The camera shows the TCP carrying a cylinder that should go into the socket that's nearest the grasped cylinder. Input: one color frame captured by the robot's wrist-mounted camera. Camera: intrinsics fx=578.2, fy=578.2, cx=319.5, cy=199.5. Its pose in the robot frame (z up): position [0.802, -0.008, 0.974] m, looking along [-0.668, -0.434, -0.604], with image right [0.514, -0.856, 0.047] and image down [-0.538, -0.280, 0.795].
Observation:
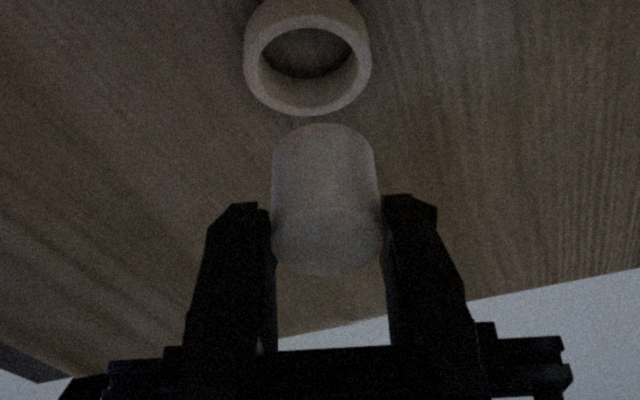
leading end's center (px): [322, 160]
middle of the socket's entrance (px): [307, 71]
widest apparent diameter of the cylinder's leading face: 101 px
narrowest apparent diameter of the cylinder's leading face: 71 px
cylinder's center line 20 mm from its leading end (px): [325, 214]
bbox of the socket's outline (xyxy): [257, 28, 357, 107]
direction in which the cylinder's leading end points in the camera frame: [-0.04, -0.75, 0.66]
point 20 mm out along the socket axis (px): [310, 115]
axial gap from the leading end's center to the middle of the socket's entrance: 35 mm
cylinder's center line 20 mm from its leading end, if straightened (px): [326, 217]
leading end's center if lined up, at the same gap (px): [312, 153]
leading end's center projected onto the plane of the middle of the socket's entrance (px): [317, 78]
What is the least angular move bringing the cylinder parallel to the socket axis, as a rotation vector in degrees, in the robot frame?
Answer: [2, -3, 0]
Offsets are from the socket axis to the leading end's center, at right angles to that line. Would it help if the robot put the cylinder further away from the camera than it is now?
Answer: No
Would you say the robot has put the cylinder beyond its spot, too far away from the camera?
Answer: Yes
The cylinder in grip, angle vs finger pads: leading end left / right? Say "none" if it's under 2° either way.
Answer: none
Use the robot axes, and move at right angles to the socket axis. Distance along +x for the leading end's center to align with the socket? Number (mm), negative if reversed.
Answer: 1
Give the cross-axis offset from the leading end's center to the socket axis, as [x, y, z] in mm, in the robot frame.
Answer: [1.1, 4.2, 0.0]
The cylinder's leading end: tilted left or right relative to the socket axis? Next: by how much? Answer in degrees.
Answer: 0°
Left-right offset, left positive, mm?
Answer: -3 mm
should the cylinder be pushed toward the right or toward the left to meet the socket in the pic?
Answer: toward the left
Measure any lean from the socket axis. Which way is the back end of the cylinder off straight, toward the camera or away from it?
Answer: Toward the camera, by 4°.
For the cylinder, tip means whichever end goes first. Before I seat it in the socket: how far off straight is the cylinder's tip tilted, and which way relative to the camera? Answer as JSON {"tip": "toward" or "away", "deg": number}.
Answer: {"tip": "away", "deg": 4}
